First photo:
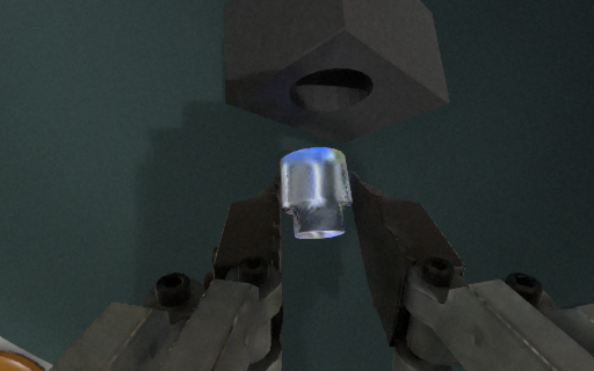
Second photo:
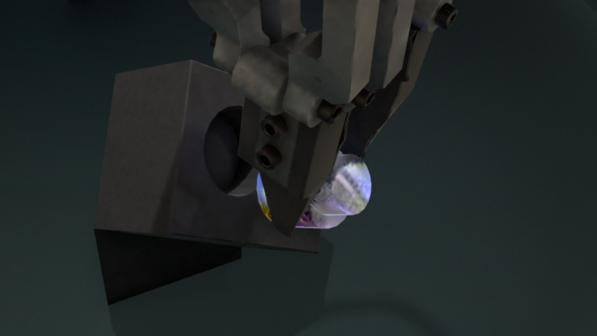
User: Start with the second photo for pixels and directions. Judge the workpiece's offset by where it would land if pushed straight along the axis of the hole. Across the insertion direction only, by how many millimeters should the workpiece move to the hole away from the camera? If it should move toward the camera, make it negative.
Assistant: +1 mm
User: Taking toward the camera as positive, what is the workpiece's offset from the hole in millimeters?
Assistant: 1 mm
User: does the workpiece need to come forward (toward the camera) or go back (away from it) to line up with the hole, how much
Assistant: back, 1 mm
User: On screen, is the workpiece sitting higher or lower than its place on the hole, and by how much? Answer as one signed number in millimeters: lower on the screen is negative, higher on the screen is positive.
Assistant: -11 mm
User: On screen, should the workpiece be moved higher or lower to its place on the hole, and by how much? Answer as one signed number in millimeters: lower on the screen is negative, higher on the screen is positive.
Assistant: +11 mm
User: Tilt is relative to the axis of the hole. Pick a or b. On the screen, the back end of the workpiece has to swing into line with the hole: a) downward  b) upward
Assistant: a
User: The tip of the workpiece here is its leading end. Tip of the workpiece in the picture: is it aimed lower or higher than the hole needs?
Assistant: lower
